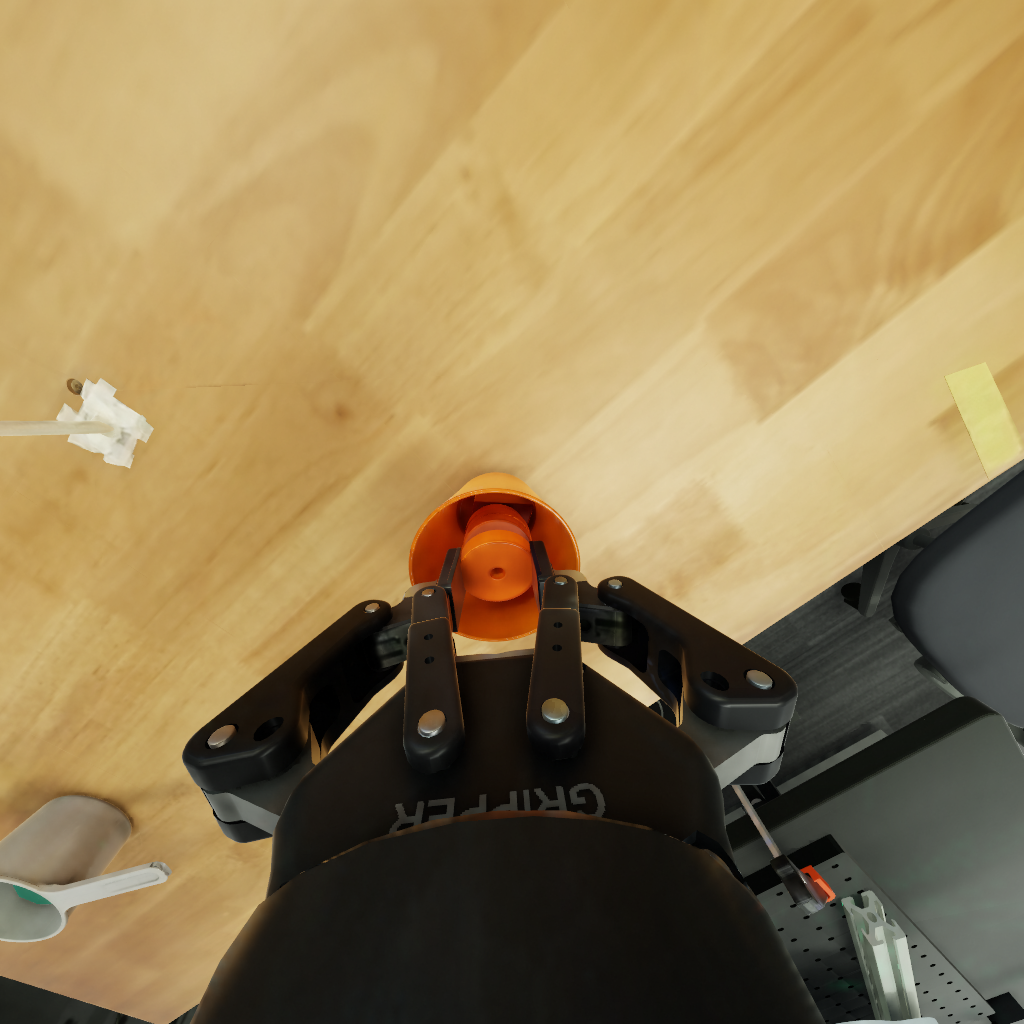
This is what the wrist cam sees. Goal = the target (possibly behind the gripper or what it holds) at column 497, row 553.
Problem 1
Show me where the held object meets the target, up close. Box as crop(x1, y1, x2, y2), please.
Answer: crop(400, 470, 550, 620)
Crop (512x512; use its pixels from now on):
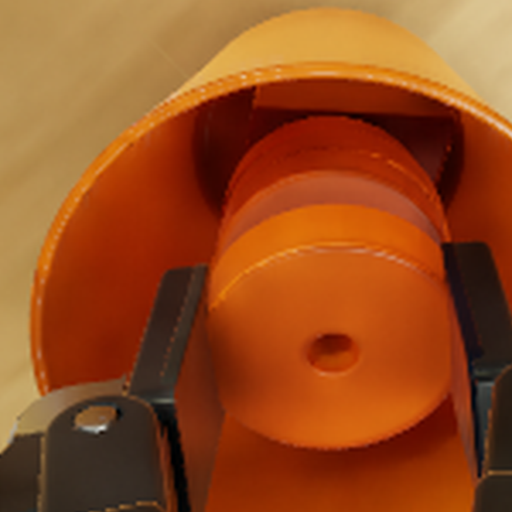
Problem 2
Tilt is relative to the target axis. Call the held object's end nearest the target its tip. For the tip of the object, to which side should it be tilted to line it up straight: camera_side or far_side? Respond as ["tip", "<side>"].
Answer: ["tip", "far_side"]
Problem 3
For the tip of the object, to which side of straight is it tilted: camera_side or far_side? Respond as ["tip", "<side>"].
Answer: ["tip", "camera_side"]
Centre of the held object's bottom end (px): (332, 307)
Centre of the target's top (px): (333, 285)
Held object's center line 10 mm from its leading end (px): (334, 354)
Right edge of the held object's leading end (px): (460, 304)
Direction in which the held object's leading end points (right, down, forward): [-0.06, -0.52, 0.85]
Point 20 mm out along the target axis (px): (332, 350)
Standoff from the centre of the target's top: 7 mm
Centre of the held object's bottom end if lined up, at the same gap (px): (333, 307)
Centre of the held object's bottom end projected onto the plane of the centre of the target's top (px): (332, 284)
